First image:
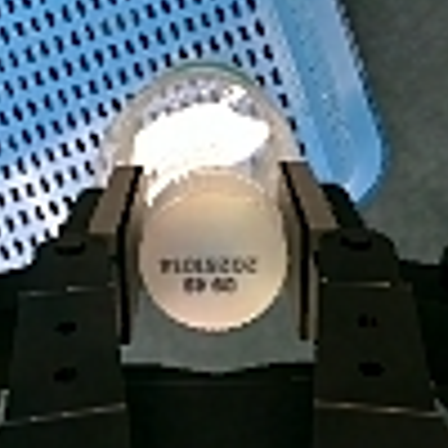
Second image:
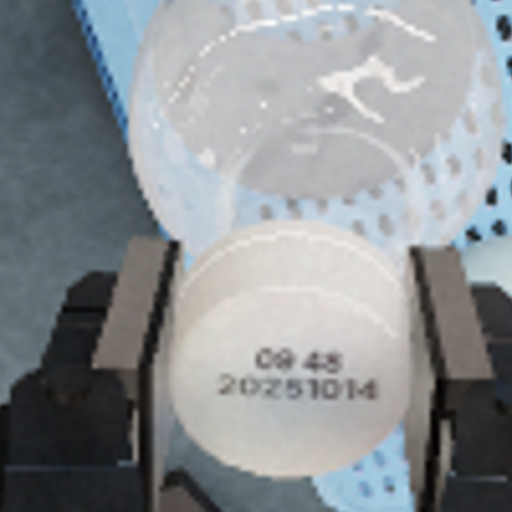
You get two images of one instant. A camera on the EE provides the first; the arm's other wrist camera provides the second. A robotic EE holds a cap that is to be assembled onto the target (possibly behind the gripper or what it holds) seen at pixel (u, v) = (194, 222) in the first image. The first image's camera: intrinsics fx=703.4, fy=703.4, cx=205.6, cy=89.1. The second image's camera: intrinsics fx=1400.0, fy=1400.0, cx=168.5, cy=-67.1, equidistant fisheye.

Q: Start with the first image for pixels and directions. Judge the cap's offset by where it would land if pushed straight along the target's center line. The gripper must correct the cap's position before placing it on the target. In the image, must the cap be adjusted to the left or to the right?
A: To the left
